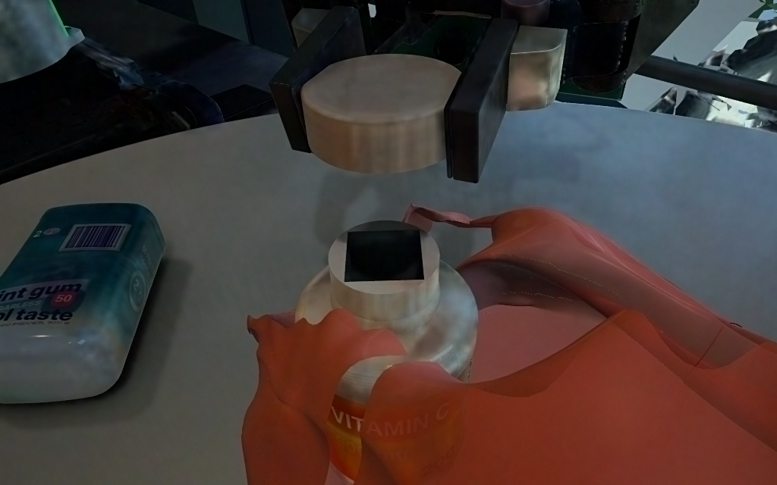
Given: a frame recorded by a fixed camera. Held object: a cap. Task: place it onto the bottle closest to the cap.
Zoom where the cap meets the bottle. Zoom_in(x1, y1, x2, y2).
zoom_in(150, 10, 530, 390)
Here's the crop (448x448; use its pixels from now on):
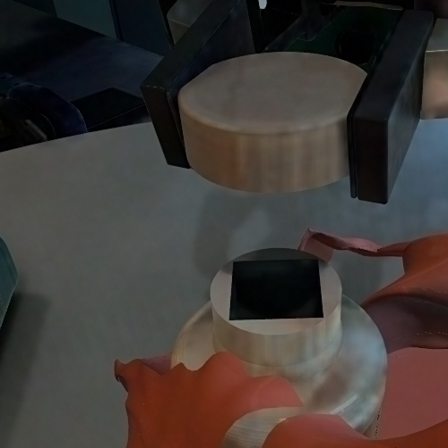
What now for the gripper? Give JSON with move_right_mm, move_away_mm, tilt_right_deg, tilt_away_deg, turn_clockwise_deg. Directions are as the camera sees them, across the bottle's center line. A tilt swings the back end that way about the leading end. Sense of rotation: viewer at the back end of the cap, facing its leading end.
{"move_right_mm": -1.9, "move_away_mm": -9.4, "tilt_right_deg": 1, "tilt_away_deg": -1, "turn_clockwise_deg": 0}
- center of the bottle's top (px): (275, 287)
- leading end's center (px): (278, 144)
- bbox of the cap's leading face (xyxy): [186, 104, 372, 193]
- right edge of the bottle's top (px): (342, 285)
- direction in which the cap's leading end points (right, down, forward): [0.04, 0.77, 0.63]
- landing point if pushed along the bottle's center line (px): (282, 262)
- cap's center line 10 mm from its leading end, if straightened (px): (277, 99)
